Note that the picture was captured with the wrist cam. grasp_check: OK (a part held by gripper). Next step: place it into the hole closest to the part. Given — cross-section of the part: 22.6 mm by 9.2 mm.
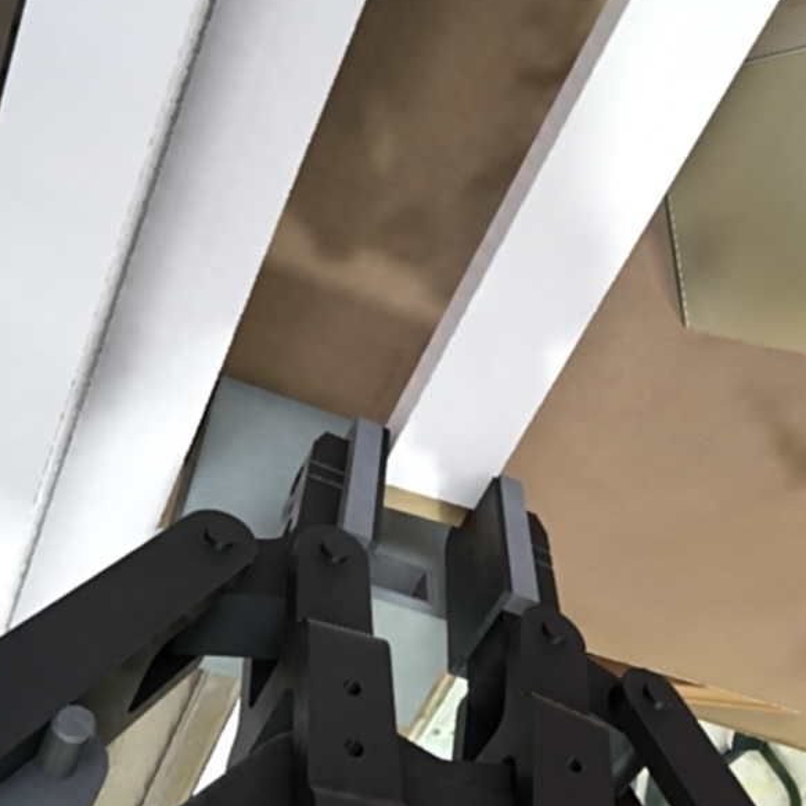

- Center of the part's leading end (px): (410, 507)
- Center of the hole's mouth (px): (376, 569)
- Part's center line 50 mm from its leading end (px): (524, 301)
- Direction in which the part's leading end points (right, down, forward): [-0.42, 0.82, 0.39]
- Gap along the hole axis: 17 mm
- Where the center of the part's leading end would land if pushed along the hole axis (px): (379, 566)
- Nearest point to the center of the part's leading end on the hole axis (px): (407, 510)
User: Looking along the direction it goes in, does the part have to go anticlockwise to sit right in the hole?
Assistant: No
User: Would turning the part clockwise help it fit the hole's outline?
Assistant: Yes.
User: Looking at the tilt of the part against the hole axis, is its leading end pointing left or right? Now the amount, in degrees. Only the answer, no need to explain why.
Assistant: Left, 1 degree
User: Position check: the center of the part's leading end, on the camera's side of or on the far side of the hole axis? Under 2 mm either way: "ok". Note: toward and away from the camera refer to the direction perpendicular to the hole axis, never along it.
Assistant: ok
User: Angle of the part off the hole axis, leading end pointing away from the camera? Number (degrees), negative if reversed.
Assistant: -2
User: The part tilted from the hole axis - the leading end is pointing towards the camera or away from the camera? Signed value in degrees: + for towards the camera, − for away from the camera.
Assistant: 2
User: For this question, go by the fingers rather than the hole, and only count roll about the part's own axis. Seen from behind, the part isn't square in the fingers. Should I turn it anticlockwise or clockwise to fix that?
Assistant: clockwise
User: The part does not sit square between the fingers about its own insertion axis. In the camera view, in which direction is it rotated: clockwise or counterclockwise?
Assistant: Counterclockwise
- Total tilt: 2 degrees
